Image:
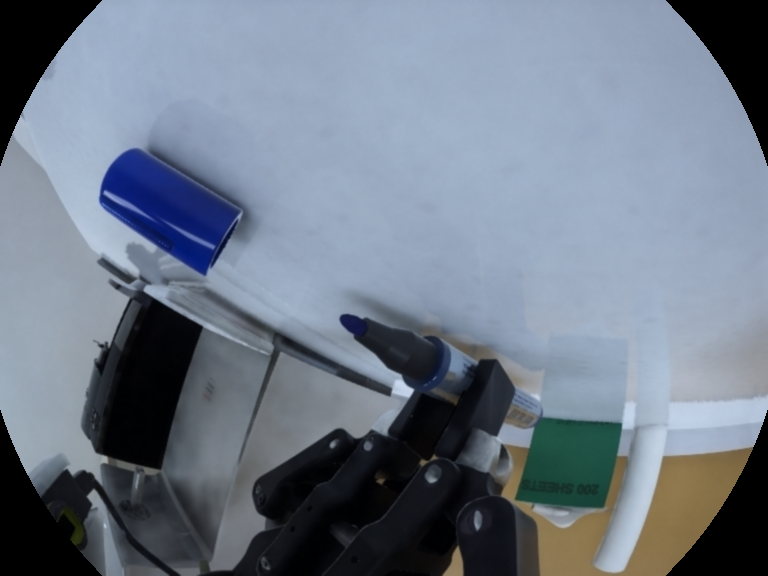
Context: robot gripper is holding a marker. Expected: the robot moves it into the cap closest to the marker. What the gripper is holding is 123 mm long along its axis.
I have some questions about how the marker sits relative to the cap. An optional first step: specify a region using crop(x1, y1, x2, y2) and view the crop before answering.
crop(160, 130, 430, 400)
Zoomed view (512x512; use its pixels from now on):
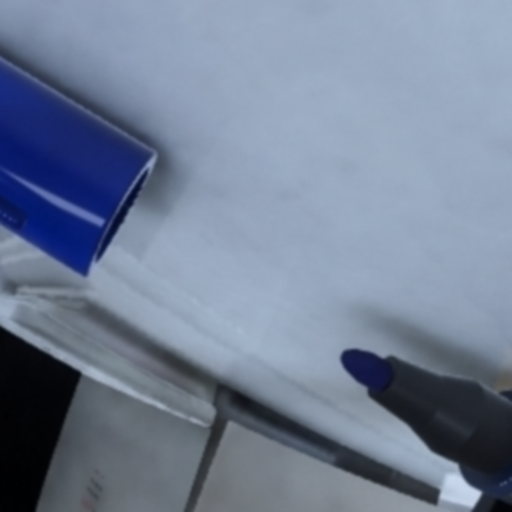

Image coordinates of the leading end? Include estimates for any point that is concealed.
(341, 354)

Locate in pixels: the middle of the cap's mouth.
(121, 215)

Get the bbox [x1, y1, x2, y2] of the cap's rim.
[94, 167, 149, 263]

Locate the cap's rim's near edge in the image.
(117, 211)

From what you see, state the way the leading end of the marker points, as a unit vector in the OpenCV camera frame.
[-0.74, -0.50, -0.46]

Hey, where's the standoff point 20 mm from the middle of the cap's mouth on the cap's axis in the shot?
(253, 291)

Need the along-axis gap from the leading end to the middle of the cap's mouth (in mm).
33.9 mm

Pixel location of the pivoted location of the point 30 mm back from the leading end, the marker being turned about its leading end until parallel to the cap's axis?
(493, 430)

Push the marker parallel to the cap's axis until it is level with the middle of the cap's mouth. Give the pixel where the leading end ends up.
(112, 226)

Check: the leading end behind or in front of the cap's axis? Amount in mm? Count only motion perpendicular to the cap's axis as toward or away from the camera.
Unclear from this view: probably between 5.0 mm in front and 7.0 mm behind. I'd look again from closer, or from another side.

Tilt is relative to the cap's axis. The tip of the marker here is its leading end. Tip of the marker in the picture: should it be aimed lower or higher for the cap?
lower

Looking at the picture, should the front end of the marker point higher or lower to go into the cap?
lower
